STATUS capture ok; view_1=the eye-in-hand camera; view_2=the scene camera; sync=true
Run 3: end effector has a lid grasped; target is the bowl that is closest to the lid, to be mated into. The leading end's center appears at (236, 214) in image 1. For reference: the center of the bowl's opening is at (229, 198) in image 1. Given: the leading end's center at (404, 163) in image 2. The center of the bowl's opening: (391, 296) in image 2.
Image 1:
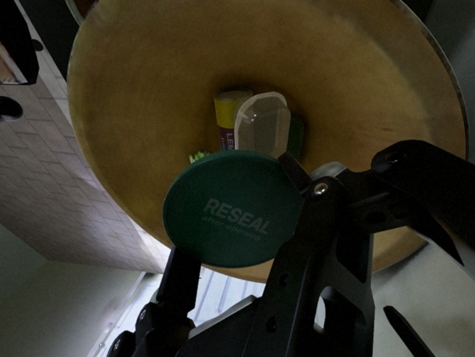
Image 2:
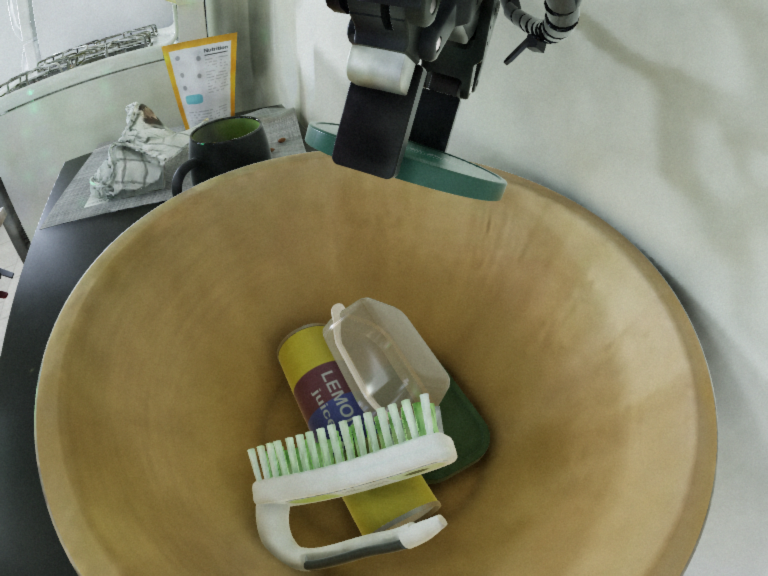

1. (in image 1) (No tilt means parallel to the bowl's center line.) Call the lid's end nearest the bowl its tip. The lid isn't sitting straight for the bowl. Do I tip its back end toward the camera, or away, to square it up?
Away

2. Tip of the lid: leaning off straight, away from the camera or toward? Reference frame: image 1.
Away
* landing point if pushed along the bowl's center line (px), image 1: (250, 174)

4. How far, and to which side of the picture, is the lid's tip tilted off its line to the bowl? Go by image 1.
15° to the left

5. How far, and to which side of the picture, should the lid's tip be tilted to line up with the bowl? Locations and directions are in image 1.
15° to the right
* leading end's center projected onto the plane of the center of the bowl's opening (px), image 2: (397, 243)
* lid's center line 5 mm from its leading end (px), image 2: (408, 152)

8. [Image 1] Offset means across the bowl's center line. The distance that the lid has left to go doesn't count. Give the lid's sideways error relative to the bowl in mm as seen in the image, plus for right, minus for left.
+9.1 mm

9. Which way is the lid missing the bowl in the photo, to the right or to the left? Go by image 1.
It's missing it to the right.
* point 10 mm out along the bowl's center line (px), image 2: (392, 278)
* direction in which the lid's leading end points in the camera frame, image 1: [-0.06, -0.49, 0.87]

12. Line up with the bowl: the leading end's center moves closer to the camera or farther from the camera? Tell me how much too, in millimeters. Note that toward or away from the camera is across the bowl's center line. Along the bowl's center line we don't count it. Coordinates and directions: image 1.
36.1 mm farther
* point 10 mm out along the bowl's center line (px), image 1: (226, 206)
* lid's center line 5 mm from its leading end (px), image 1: (236, 219)
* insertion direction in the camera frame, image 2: [-0.06, 0.72, 0.69]
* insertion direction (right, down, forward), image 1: [0.26, -0.61, 0.75]
